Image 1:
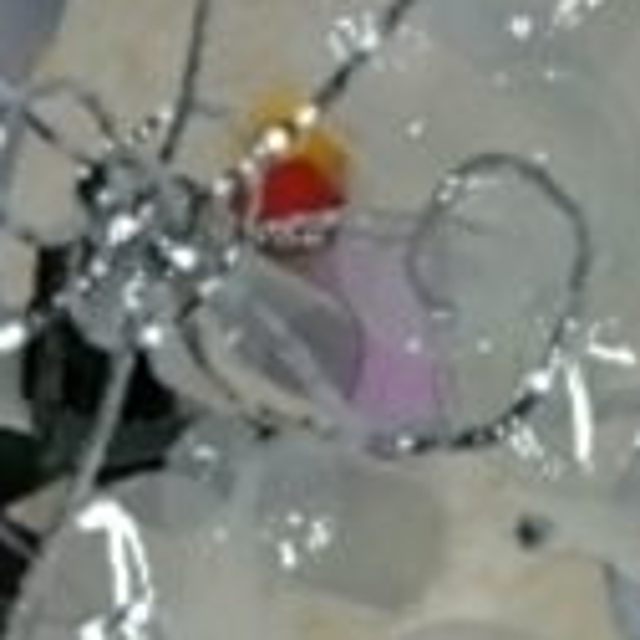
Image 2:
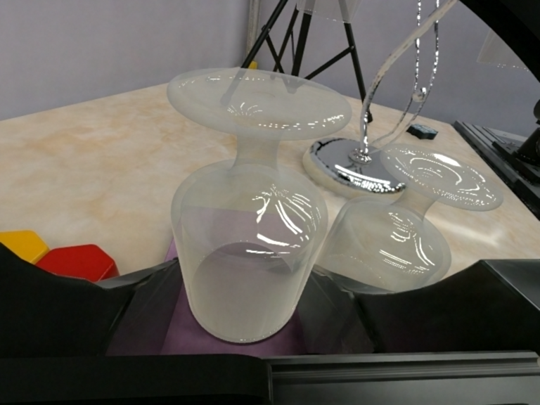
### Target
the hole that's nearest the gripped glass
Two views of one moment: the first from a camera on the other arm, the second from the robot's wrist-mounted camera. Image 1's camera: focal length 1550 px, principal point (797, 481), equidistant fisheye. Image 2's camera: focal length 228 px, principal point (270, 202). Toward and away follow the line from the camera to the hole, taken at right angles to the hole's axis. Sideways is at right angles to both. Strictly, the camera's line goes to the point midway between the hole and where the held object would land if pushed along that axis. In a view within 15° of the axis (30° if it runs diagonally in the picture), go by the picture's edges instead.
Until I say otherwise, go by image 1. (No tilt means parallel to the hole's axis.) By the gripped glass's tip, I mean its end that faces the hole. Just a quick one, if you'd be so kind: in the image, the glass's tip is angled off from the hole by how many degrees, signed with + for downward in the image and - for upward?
+2°
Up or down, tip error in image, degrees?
Down 2°
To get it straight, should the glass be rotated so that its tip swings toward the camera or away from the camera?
Away from the camera
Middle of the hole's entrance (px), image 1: (307, 369)
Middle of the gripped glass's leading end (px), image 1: (305, 368)
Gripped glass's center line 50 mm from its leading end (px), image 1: (230, 328)
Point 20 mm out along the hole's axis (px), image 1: (279, 355)
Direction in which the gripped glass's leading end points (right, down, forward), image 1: [0.44, 0.30, 0.85]
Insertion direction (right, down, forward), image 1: [0.42, 0.25, 0.87]
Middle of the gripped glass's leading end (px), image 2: (245, 282)
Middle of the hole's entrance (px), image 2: (244, 284)
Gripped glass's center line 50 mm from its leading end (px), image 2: (250, 228)
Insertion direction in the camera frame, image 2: [-0.17, 0.76, 0.63]
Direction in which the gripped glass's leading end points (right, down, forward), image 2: [-0.12, 0.76, 0.64]
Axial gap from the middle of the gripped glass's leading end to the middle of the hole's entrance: 2.0 mm
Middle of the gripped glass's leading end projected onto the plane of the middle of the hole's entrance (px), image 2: (244, 284)
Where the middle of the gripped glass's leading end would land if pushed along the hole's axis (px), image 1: (308, 369)
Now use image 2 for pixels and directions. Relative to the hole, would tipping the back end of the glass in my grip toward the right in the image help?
Yes
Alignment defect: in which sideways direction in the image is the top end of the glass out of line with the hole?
Left
